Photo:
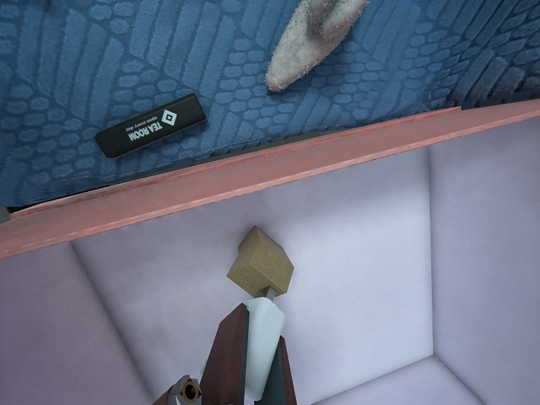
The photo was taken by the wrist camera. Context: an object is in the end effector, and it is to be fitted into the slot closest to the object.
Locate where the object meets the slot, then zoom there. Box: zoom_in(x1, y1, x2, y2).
zoom_in(210, 250, 310, 350)
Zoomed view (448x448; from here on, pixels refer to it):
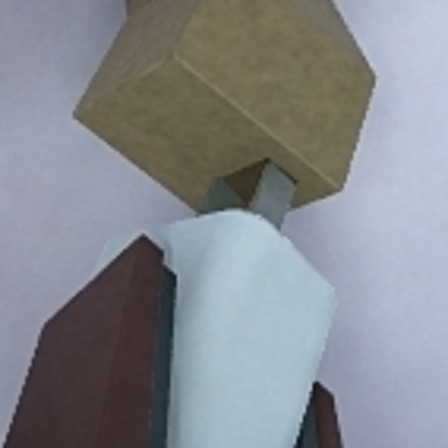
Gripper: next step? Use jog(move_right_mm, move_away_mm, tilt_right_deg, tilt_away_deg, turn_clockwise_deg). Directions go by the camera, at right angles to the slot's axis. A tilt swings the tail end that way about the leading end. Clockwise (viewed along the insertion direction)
jog(0.4, 1.9, 1, 3, -9)
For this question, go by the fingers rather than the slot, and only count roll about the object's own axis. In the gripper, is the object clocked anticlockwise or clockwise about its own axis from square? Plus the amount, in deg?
clockwise, 7°
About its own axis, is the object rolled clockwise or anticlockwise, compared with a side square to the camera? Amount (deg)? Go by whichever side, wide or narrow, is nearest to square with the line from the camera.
clockwise, 36°
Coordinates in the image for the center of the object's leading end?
(254, 181)
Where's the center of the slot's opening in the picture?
(256, 181)
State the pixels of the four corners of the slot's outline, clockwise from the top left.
(216, 180), (267, 157), (299, 182), (246, 203)
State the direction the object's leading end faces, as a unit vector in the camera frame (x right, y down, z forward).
[0.33, -0.53, 0.78]
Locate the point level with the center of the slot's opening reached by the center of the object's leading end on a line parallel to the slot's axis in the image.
(256, 174)
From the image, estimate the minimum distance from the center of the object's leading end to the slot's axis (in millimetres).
1.9 mm
